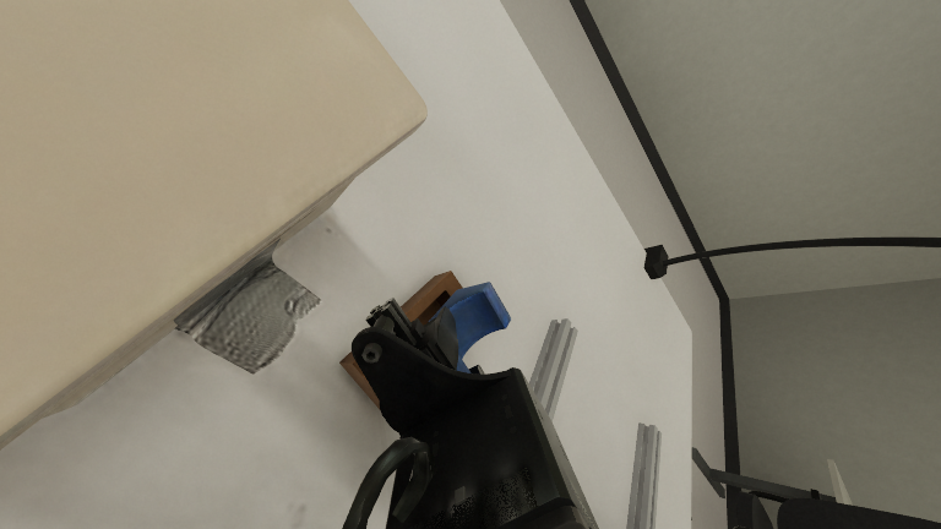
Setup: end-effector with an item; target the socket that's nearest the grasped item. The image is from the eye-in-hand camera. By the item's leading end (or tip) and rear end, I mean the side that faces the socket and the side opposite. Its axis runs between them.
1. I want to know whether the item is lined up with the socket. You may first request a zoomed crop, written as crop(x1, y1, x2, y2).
crop(330, 240, 520, 430)
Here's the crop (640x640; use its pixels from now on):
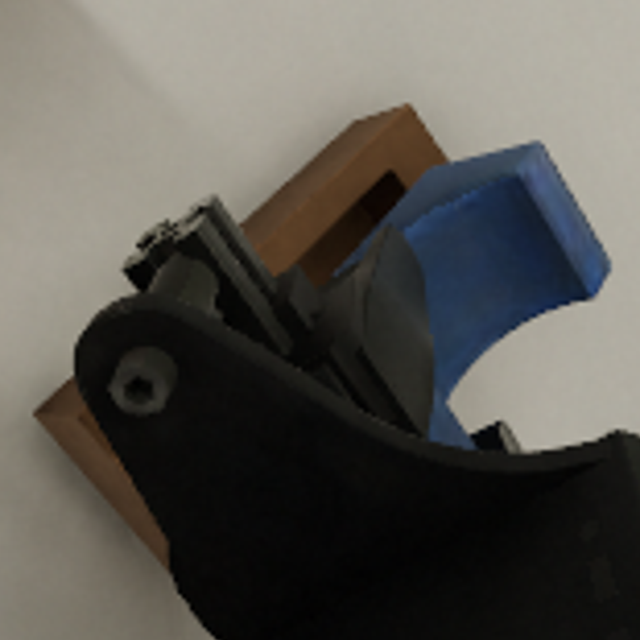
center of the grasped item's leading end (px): (384, 326)
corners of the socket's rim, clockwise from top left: (166, 388), (390, 166), (472, 283), (275, 522)
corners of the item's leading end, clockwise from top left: (427, 165), (500, 282), (332, 520), (231, 383)
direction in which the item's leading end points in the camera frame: [-0.73, 0.23, 0.64]
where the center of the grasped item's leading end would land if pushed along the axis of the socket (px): (348, 328)
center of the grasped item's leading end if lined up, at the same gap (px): (373, 327)
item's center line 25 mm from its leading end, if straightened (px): (472, 320)
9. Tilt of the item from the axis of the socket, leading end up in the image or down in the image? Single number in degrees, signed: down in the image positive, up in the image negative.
2
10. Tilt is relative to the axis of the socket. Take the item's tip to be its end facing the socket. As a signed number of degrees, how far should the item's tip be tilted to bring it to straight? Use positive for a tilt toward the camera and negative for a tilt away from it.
-7°
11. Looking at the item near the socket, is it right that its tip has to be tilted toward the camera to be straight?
No
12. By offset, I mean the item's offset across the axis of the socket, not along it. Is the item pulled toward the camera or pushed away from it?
pushed
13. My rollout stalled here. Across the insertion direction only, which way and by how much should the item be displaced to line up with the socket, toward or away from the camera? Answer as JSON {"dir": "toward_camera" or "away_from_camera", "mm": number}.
{"dir": "toward_camera", "mm": 2}
